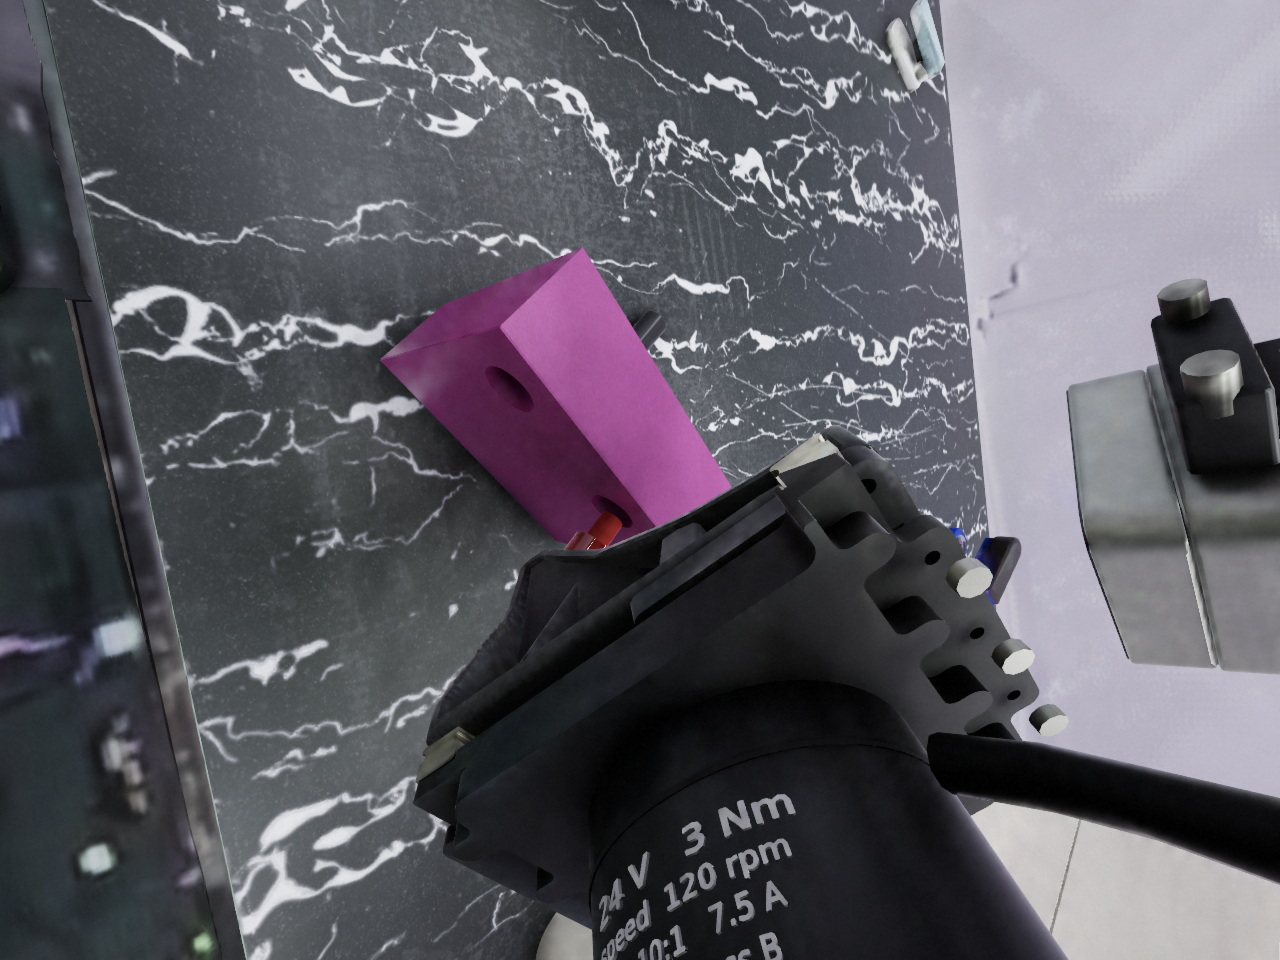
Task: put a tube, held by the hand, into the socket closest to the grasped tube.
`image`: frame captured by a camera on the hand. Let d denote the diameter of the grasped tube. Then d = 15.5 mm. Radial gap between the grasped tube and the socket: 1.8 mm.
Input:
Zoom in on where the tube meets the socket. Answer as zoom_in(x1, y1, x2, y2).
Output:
zoom_in(570, 460, 670, 560)
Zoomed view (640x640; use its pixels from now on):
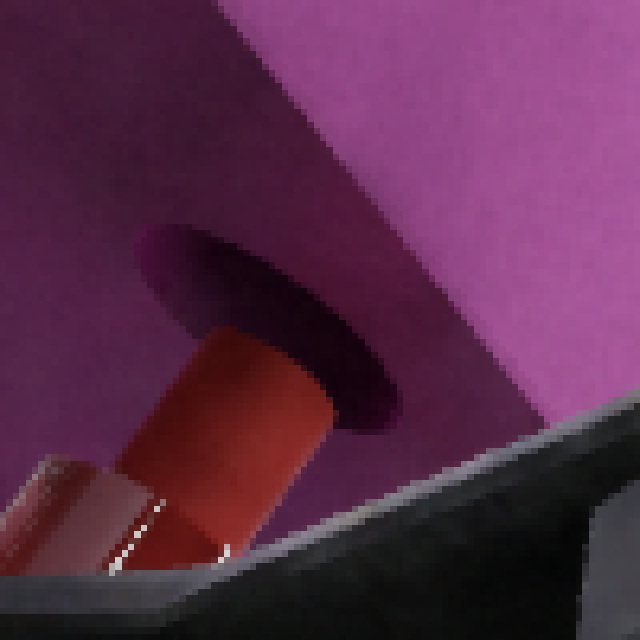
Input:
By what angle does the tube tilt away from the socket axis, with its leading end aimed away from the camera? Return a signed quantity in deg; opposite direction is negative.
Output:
+1
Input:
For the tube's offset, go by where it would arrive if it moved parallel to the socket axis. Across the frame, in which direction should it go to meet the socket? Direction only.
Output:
left
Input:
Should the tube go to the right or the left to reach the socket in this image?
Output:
The left
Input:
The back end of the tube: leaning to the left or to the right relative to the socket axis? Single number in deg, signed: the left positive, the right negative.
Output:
0
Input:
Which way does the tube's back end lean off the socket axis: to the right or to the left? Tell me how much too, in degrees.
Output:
0°
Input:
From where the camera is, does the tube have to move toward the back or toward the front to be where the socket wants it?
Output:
back
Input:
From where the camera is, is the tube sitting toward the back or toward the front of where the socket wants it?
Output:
front
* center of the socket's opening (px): (266, 330)
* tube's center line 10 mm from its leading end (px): (174, 513)
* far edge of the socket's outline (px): (235, 373)
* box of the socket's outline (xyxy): [134, 222, 402, 433]
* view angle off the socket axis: 70°
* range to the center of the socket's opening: 20.1 cm
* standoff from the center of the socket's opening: 3 mm
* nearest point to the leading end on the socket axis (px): (233, 374)
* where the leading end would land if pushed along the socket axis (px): (303, 333)
